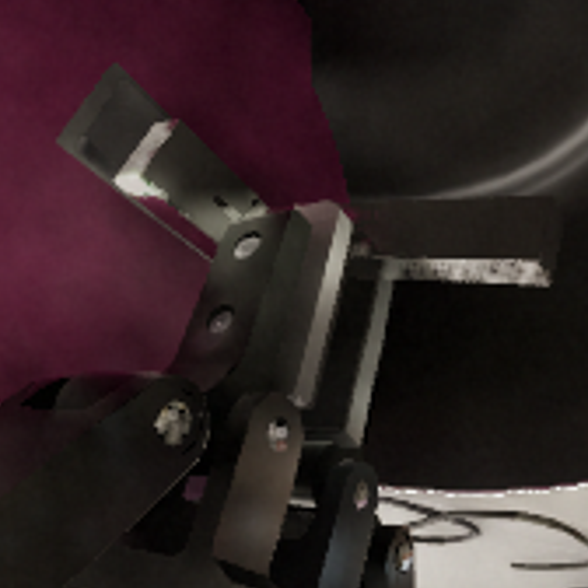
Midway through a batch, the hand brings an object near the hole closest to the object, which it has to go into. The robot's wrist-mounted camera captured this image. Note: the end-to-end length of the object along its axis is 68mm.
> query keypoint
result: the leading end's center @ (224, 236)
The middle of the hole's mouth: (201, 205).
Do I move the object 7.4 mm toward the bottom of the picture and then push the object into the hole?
No. That move goes the wrong way. Tilt the object's rear end 5.3° toward the top of the picture and 4.7° further from the camera, pivoting on its leading end. Shift the object 7.4 mm toward the top of the picture. Then slide it straight in.
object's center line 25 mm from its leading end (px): (319, 232)
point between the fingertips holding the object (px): (322, 238)
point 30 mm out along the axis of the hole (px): (317, 178)
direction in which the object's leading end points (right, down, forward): [-0.71, 0.02, 0.70]
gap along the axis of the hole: 4.7 mm
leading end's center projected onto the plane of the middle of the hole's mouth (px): (207, 239)
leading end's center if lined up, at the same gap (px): (217, 201)
